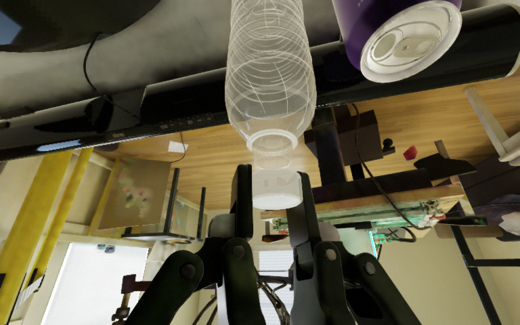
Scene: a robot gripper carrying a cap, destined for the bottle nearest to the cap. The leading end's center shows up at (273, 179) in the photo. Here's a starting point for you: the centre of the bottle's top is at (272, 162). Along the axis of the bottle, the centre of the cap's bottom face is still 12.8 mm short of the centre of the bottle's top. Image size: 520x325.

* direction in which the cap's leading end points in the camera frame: [-0.01, -0.89, 0.45]
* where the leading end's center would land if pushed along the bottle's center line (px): (272, 158)

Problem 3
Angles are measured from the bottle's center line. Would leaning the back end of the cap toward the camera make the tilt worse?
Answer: Yes

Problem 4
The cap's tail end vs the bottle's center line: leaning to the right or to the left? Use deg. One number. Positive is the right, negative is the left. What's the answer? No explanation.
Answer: 0

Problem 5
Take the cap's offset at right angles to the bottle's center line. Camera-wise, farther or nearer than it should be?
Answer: Nearer

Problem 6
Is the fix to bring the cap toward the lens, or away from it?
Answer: Away from the lens, 6.7 mm.
